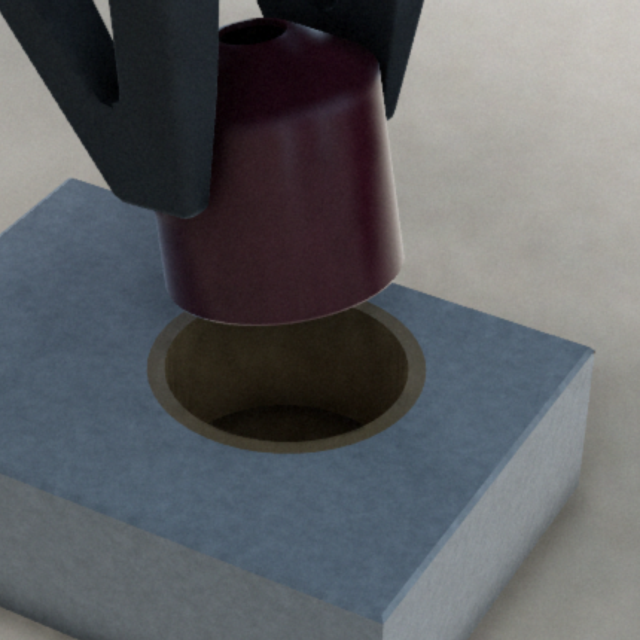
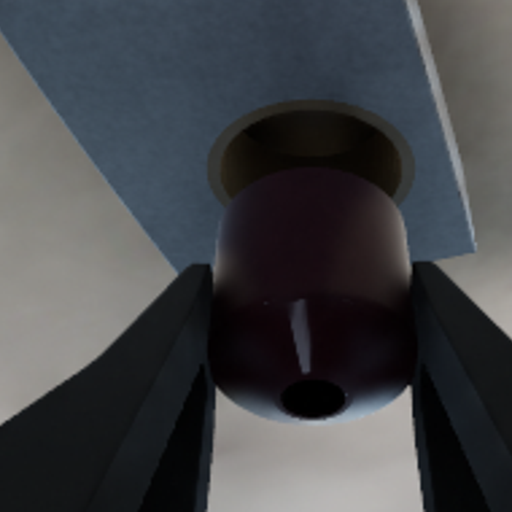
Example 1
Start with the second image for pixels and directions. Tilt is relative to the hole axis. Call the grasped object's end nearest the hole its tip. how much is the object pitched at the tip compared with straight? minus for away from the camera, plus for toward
-12°

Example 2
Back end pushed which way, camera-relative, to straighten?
Away from the camera.
